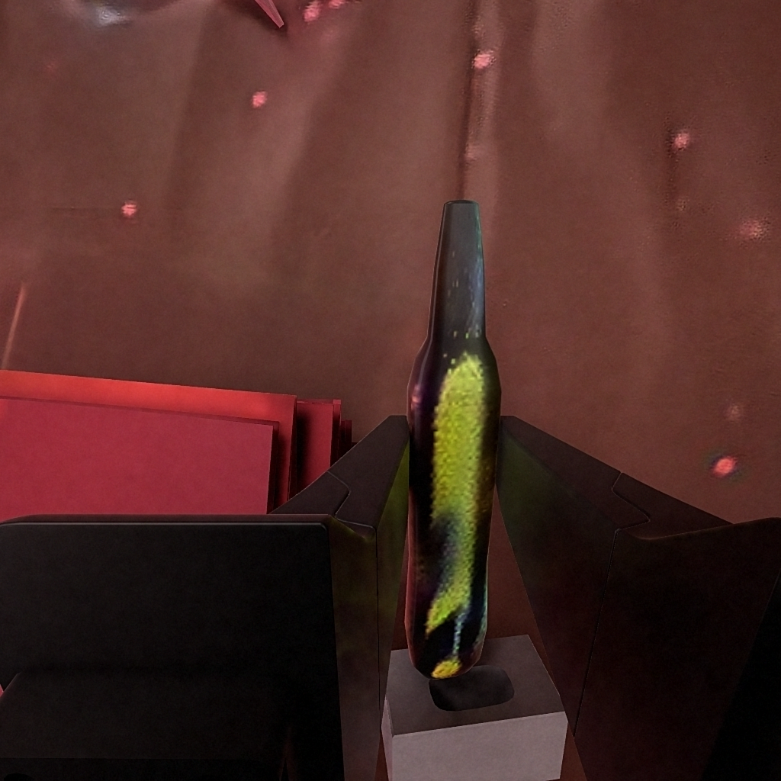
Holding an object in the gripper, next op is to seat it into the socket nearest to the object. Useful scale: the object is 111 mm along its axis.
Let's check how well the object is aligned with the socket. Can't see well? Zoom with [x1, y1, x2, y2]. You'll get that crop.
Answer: [240, 441, 580, 781]
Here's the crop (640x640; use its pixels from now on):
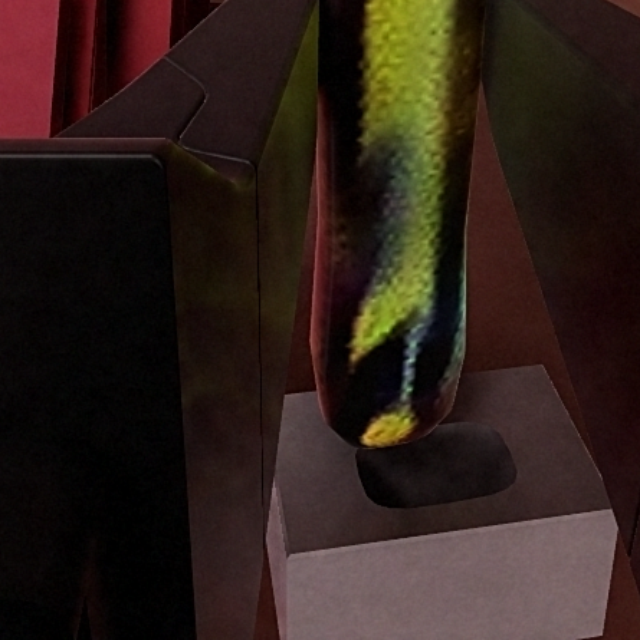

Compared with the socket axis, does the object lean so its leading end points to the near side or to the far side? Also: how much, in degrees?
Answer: far side, 3 deg

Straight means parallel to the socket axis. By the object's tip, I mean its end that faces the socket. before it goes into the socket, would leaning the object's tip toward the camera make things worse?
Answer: no

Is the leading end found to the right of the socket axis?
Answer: no

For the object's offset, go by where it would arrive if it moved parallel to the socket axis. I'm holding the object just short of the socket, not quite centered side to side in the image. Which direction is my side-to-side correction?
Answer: Rightward.

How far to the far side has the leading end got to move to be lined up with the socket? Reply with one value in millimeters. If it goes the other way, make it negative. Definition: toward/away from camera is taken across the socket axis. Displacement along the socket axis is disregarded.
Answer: 0

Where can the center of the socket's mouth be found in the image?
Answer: [435, 463]

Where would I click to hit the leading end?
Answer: [383, 433]

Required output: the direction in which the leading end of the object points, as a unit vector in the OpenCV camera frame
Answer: [0.01, 0.93, 0.36]

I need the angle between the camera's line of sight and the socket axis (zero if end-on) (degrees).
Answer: 42 deg

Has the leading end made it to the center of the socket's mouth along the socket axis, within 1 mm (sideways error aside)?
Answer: no

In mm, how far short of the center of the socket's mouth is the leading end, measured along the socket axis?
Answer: 4 mm

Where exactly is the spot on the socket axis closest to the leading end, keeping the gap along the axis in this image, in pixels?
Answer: [436, 442]

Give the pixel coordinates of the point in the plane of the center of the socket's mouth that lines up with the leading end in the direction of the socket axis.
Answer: [382, 454]
